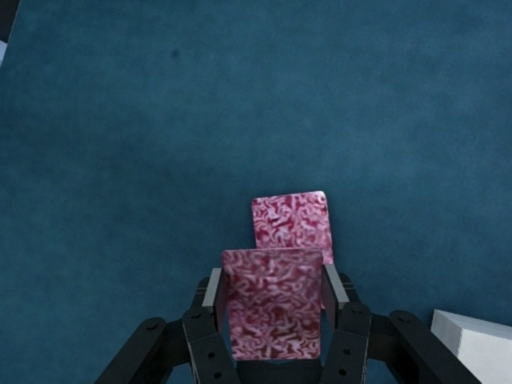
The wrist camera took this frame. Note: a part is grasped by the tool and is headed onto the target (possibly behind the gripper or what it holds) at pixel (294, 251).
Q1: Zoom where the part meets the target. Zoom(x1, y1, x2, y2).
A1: zoom(170, 94, 460, 384)
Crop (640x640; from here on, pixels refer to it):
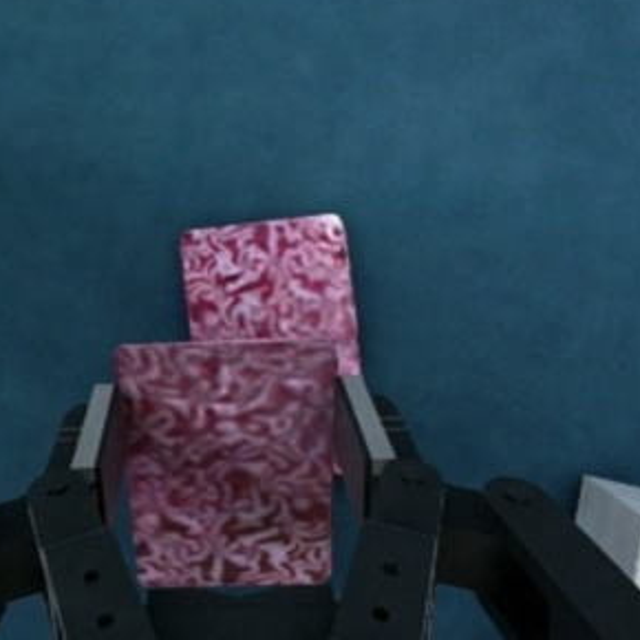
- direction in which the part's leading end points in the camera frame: [0.01, -0.39, 0.92]
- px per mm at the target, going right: 2.9
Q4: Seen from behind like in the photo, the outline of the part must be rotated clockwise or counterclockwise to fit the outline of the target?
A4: counterclockwise
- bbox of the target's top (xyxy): [179, 211, 376, 483]
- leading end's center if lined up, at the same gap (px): (274, 367)
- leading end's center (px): (231, 469)
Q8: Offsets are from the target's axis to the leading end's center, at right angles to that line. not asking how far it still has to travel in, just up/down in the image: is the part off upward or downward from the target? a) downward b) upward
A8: a
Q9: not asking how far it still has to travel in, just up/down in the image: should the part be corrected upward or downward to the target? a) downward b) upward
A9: b
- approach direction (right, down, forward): [0.13, 0.06, 0.99]
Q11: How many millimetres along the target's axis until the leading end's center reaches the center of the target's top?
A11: Hard to tell from nearly end-on: probably 31 to 56 mm. A side view would settle it.
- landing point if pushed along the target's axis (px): (240, 431)
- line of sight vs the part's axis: 44°
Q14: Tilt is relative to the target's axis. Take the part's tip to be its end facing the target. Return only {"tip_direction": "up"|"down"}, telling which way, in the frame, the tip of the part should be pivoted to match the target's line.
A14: {"tip_direction": "down"}
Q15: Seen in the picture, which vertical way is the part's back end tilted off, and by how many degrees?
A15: Down, 26°
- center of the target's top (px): (274, 347)
